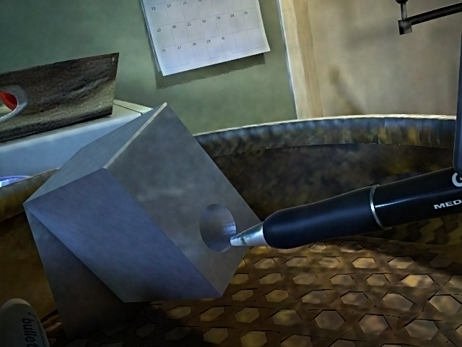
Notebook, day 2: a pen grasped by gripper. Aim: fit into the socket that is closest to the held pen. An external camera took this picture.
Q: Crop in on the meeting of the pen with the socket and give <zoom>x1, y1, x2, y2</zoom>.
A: <zoom>130, 127, 350, 347</zoom>
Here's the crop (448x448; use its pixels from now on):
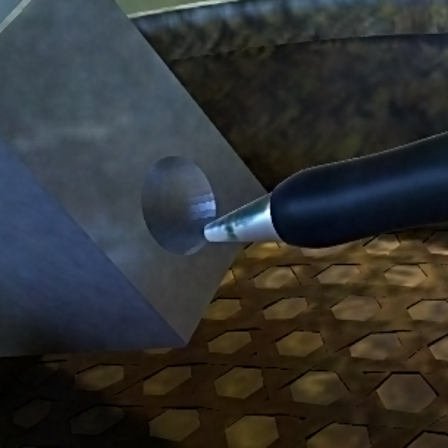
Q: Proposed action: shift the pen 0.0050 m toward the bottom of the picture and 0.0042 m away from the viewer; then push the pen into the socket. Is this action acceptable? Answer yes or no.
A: No. That move goes the wrong way. Swing the pen's back end 2 degrees toward the bottom of the picture and 6 degrees toward the viewer, pivoting on its leading end. Shift the pen 0.0050 m toward the top of the picture and 0.0042 m away from the viewer. Then guide it straight in.
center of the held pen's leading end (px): (209, 232)
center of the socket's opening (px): (179, 205)
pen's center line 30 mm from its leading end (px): (382, 192)
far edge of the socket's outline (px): (214, 199)
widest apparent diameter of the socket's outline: 100 px
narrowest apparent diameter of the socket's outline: 72 px
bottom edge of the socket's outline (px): (188, 254)
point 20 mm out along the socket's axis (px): (271, 186)
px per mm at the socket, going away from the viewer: 4.6
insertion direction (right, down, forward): [-0.69, 0.22, 0.69]
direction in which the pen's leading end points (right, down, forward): [-0.75, 0.26, 0.61]
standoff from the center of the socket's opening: 0.0099 m
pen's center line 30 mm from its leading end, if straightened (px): (372, 204)
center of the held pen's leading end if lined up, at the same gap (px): (223, 196)
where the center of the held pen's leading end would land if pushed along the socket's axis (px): (166, 240)
